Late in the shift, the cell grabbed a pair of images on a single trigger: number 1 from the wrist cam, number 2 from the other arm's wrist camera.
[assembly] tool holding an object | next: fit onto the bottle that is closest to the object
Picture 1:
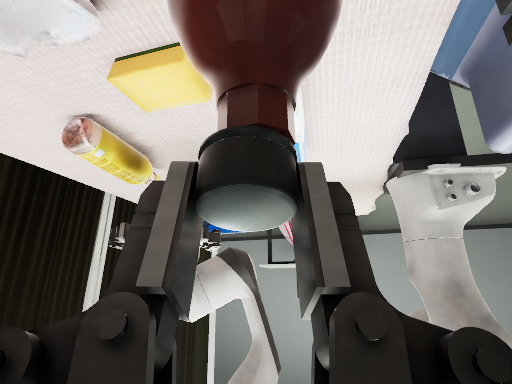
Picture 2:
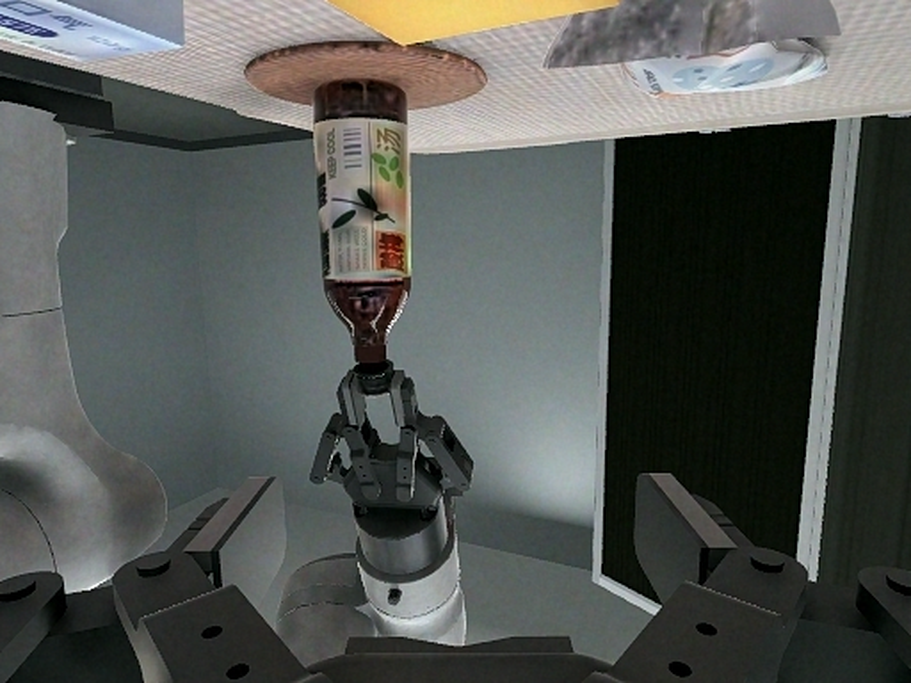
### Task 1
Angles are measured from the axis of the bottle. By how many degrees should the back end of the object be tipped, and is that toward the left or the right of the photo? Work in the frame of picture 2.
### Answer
5°, toward the left.
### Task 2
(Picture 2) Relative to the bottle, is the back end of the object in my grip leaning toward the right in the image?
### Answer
Yes
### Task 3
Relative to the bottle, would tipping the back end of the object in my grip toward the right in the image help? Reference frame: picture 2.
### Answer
No
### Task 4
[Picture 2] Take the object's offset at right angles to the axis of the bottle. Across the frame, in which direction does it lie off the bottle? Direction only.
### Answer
right
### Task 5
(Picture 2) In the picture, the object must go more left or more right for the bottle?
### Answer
More left
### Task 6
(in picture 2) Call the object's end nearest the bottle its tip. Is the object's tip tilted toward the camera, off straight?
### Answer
Yes.
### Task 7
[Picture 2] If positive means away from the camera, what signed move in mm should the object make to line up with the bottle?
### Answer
+2.5 mm
